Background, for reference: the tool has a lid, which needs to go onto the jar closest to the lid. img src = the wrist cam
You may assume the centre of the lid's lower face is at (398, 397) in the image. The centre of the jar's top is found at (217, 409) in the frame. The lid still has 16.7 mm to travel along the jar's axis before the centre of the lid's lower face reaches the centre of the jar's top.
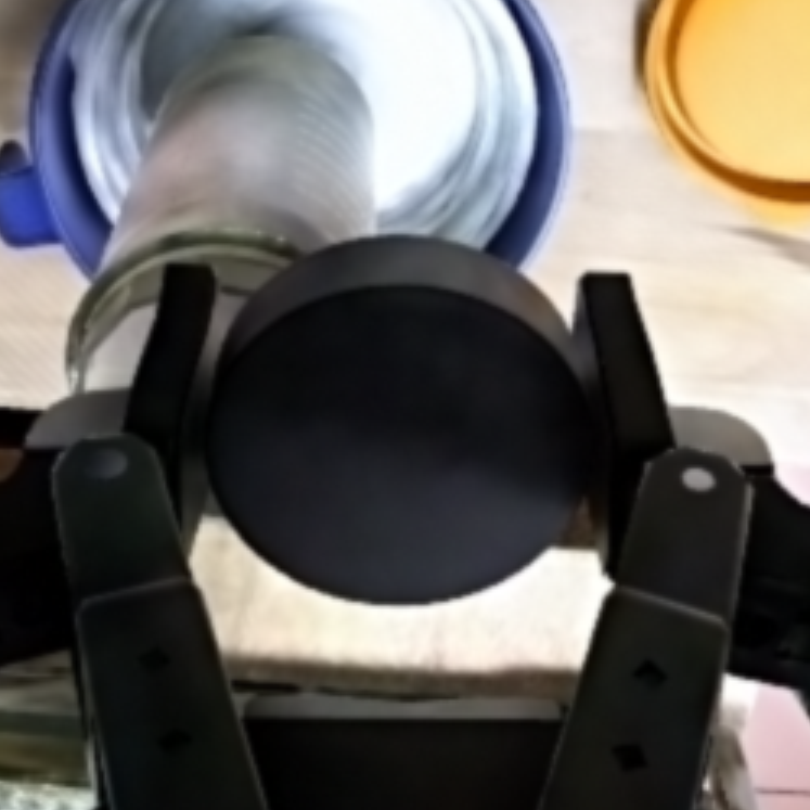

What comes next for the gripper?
Move the lid 25.6 mm to the left and 16.1 mm further from the camera. Then guide it straight on.

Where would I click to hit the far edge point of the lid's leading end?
(381, 545)

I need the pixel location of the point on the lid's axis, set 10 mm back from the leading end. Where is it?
(399, 443)

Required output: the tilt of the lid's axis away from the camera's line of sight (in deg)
35.0°

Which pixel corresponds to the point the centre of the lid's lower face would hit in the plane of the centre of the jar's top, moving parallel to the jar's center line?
(396, 330)

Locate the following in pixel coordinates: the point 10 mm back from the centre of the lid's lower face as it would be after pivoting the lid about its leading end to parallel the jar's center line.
(399, 443)
